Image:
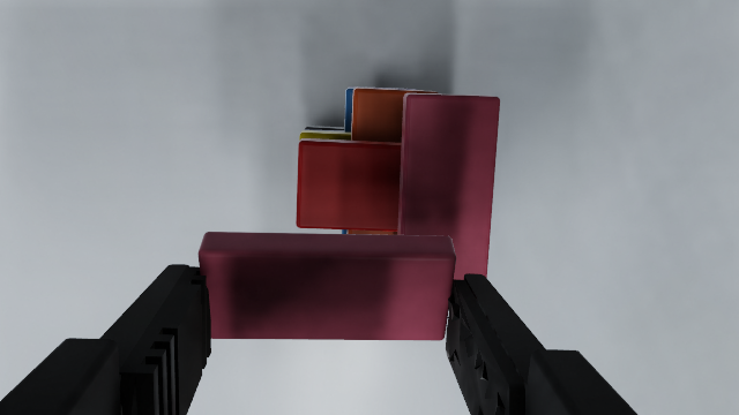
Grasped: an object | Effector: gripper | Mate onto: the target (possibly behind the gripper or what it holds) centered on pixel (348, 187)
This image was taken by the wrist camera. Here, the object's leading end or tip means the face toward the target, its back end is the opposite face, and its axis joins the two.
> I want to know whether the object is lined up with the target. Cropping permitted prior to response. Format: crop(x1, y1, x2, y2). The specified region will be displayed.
crop(90, 0, 480, 390)
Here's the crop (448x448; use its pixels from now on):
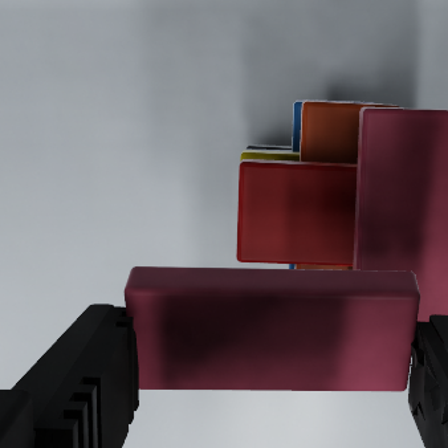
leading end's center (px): (273, 317)
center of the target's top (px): (296, 215)
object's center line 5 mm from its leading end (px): (273, 337)
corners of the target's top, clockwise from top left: (237, 160), (360, 166), (353, 268), (234, 263)
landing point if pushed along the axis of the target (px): (273, 273)
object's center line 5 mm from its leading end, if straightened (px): (273, 327)
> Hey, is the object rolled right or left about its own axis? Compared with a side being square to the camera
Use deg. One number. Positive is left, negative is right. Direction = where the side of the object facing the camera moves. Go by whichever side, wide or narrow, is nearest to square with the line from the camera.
0
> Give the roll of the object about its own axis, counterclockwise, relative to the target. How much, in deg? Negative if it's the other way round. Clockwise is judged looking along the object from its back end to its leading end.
2
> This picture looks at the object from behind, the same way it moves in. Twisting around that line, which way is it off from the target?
Counterclockwise.
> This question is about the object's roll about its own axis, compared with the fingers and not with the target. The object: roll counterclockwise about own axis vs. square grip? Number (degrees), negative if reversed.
1
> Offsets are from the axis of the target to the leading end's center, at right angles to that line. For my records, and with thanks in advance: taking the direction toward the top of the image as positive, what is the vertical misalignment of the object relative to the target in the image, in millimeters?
-11 mm
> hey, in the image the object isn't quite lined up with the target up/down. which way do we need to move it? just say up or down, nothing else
up
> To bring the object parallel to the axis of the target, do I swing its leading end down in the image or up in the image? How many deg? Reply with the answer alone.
19° down
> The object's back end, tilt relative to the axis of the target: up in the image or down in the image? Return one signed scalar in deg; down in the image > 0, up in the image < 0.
19
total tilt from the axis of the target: 19°
